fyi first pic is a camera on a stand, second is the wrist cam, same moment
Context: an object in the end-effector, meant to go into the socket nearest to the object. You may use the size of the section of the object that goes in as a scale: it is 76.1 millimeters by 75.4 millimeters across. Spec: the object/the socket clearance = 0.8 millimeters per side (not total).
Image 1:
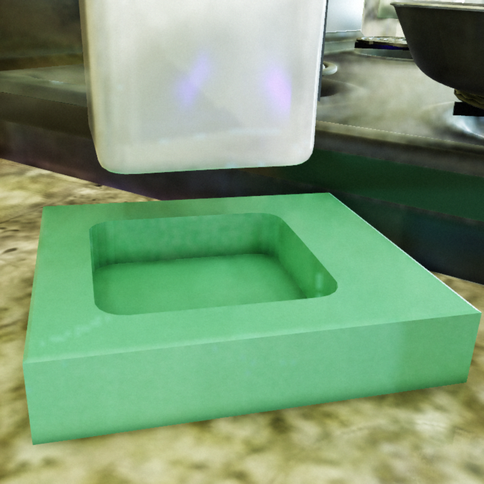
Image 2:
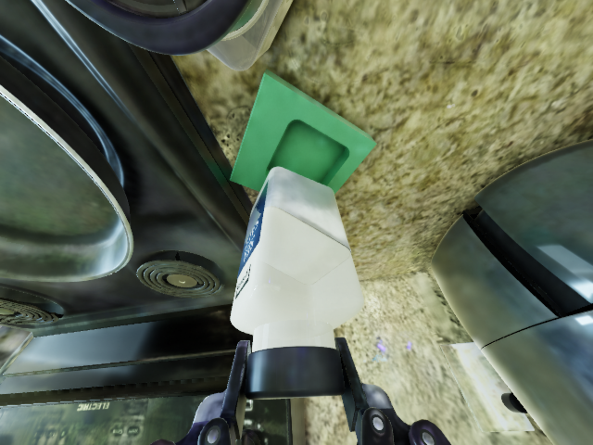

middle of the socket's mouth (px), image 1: x=204, y=253
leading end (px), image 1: x=193, y=147
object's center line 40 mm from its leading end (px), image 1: x=192, y=38
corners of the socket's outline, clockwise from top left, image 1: x=88, y=221, x=275, y=211, x=351, y=294, x=95, y=318
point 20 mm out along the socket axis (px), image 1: x=205, y=200
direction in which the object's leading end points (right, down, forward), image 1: [-0.02, 0.93, 0.38]
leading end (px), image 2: x=291, y=200
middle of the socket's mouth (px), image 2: x=306, y=164
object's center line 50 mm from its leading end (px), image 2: x=292, y=233
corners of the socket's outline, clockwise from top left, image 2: x=291, y=114, x=353, y=150, x=316, y=199, x=262, y=177
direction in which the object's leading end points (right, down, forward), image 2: [-0.04, -0.73, 0.69]
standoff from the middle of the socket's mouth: 30 mm
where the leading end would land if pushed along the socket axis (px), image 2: x=290, y=186
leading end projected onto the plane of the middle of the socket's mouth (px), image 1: x=193, y=219
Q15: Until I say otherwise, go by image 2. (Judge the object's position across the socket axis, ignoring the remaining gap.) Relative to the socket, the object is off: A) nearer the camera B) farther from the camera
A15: B
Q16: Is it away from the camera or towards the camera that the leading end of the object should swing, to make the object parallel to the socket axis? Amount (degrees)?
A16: away, 1 degree
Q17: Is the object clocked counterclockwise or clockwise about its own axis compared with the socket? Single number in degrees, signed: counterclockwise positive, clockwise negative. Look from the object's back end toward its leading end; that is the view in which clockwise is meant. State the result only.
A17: +1
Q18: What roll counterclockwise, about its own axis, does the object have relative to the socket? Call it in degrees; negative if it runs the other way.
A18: +1
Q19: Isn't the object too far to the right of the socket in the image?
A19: No
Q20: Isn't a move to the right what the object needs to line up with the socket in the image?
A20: Yes
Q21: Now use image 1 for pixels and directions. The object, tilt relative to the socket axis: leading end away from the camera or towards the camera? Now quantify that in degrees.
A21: towards, 1 degree
